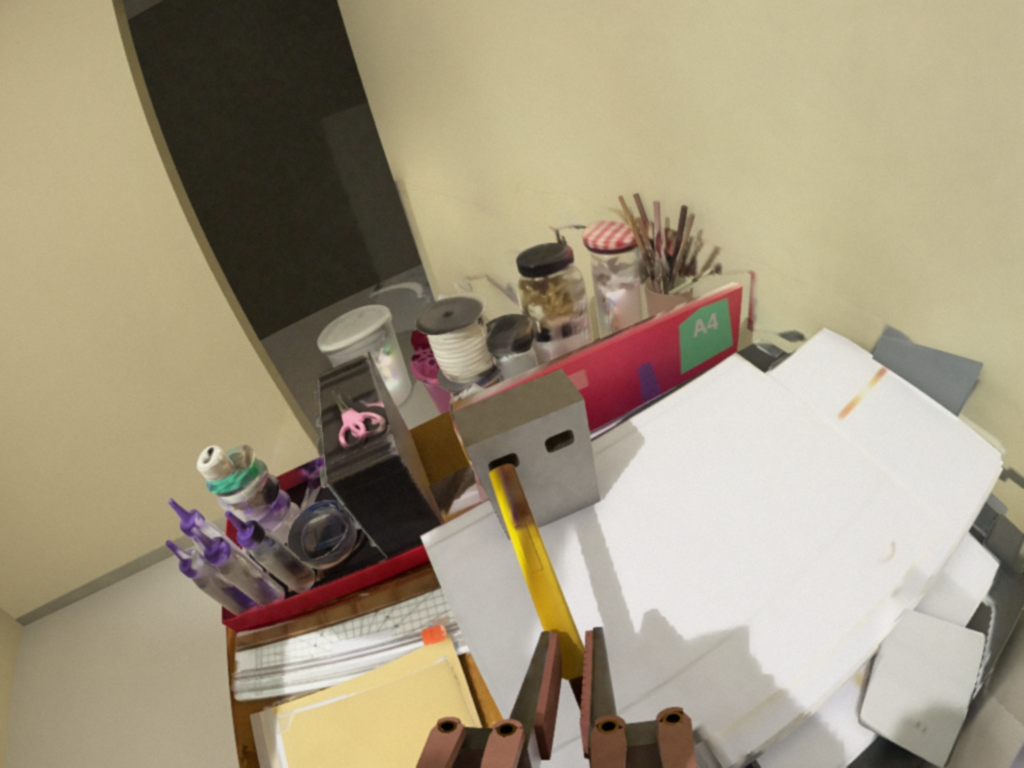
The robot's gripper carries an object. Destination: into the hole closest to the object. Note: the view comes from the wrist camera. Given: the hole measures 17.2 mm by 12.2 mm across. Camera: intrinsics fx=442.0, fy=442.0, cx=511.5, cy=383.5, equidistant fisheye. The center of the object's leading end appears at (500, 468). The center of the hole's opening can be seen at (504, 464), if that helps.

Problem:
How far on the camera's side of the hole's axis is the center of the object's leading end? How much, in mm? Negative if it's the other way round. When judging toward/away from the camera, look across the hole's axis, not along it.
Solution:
8.4
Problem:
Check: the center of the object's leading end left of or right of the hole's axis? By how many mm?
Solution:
2.3 mm left
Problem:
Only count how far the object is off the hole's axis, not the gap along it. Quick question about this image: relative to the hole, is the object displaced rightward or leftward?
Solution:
It's displaced leftward.
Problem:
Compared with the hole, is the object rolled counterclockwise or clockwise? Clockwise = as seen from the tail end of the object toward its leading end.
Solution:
counterclockwise
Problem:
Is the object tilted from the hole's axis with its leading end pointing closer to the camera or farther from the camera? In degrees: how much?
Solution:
14° closer
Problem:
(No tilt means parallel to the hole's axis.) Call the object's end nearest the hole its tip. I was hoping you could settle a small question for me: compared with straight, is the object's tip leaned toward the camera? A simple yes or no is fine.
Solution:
Yes
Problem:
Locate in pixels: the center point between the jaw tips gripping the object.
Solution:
(573, 651)
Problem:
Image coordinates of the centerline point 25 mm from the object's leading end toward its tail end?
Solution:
(515, 509)
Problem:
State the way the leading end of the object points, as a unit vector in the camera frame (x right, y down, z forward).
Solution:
[-0.31, -0.72, 0.62]
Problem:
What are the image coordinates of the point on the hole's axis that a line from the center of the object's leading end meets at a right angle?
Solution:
(509, 476)
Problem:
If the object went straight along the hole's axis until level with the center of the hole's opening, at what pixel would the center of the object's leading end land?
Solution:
(496, 456)
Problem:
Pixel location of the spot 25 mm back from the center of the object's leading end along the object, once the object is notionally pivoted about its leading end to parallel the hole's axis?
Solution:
(515, 502)
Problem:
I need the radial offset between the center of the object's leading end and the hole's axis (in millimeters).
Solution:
8.7
